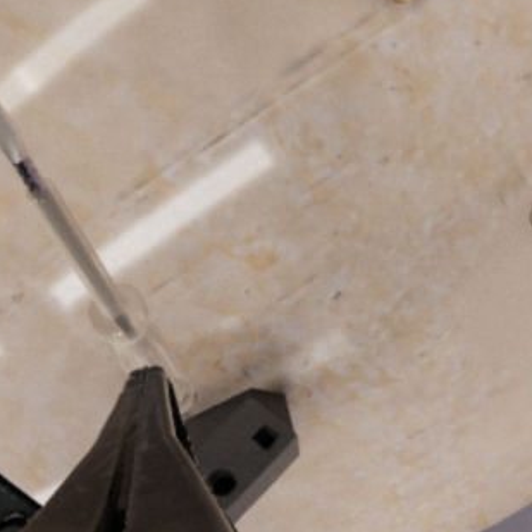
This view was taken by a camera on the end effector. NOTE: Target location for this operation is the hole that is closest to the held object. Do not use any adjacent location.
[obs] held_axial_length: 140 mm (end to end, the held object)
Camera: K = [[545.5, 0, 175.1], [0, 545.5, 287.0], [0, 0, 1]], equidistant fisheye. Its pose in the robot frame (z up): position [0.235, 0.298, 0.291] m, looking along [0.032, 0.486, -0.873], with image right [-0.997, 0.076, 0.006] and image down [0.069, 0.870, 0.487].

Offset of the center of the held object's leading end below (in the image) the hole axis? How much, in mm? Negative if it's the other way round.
-0.3
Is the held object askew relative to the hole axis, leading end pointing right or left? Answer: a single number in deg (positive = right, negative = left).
-2.5
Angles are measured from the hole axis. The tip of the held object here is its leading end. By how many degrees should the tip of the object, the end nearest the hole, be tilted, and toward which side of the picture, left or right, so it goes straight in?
2.5° to the right
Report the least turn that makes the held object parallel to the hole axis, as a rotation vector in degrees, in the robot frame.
[5, 2, 2]
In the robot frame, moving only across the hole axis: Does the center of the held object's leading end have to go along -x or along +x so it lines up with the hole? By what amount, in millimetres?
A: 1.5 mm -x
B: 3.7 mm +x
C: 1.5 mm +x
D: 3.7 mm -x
B
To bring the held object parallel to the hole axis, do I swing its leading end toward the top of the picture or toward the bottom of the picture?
down
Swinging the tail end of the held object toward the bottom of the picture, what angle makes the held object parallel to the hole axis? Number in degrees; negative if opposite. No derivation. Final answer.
-5.2
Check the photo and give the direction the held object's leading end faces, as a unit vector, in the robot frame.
[-0.13, 0.85, -0.52]
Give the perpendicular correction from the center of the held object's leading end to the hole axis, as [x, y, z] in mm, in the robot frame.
[3.7, 0.6, -0.2]
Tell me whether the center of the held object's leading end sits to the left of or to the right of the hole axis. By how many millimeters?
right, 3.8 mm
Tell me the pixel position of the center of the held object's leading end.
[177, 401]
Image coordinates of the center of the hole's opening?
[221, 482]
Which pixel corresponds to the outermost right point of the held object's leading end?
[194, 400]
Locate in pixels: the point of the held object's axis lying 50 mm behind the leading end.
[141, 348]
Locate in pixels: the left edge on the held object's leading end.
[159, 403]
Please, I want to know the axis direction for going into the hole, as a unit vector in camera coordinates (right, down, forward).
[0.24, 0.55, 0.80]
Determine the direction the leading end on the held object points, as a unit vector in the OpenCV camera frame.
[0.19, 0.47, 0.86]
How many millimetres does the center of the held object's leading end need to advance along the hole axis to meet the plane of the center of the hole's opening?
Hard to tell at this size: roughly 105 to 136 mm. A closer look would settle it.
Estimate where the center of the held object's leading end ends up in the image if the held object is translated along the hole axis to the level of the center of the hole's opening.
[228, 481]
